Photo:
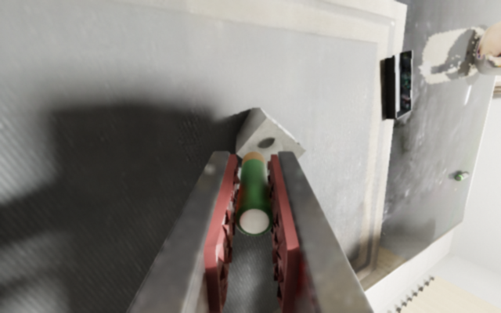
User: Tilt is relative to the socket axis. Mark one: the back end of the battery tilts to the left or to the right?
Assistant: left
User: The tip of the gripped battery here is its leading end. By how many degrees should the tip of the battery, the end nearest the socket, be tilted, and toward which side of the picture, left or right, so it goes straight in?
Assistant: 3° to the left
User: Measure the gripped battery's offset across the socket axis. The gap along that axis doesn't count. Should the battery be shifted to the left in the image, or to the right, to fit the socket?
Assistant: It should be shifted to the right.
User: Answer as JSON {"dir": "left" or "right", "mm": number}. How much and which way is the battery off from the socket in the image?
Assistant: {"dir": "left", "mm": 8.6}
